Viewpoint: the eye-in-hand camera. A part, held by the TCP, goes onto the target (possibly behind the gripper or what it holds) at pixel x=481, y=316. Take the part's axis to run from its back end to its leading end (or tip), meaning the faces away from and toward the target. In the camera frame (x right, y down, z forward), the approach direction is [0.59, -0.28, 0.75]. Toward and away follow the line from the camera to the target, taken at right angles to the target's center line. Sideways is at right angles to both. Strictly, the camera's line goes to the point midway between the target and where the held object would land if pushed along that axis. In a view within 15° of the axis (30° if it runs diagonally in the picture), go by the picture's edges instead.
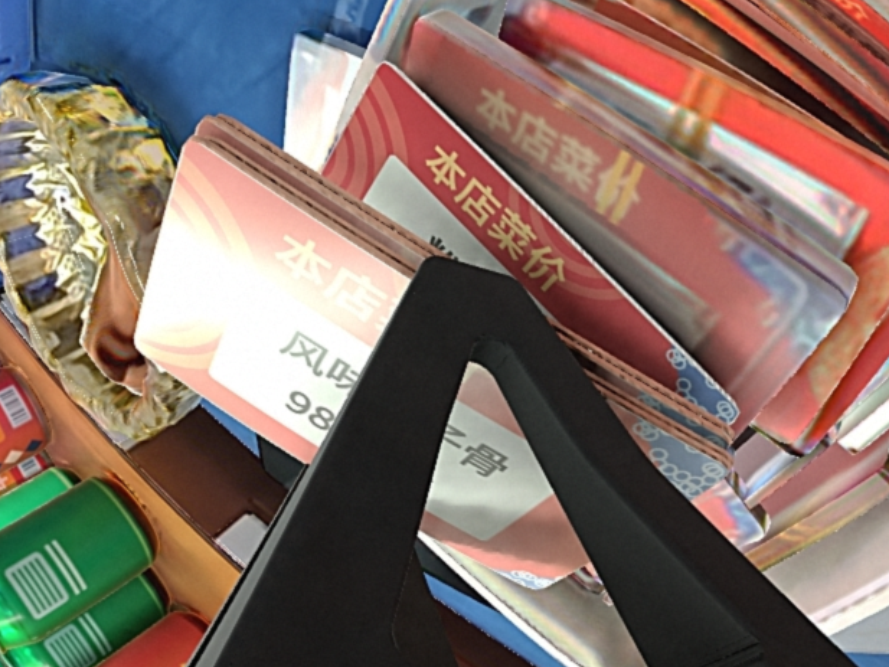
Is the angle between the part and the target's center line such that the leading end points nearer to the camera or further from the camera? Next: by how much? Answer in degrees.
3° further
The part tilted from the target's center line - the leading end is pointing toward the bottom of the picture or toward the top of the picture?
Up
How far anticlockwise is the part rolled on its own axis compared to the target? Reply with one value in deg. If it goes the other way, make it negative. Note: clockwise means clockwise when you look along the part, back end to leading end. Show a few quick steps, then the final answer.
Across its leading end, its midline runs from (179, 230) to (632, 507)
Matched to the target, that would run from (181, 223) to (625, 511)
So it's rolled about 2° anticlockwise
So: 2
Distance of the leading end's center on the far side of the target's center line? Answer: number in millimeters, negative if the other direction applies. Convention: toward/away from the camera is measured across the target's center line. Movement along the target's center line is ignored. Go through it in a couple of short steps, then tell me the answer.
Leading end at (408, 380), target at (481, 316)
Gap along the axis ≈ 24.1 mm
Pushed straight on, it lands at (486, 316)
Its miss has a component of 4.4 px nearer to the camera
Scale that way ≈ 3.8 px/mm
Offset = 4.4 / 3.8 = 1.2 mm
So: -1.2
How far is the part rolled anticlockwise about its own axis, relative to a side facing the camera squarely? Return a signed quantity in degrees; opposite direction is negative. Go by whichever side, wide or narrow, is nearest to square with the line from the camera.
-7
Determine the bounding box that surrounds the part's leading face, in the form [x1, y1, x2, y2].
[154, 105, 741, 560]
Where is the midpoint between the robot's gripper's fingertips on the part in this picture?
(398, 381)
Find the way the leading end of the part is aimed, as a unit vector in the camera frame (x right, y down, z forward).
[0.35, -0.47, 0.81]
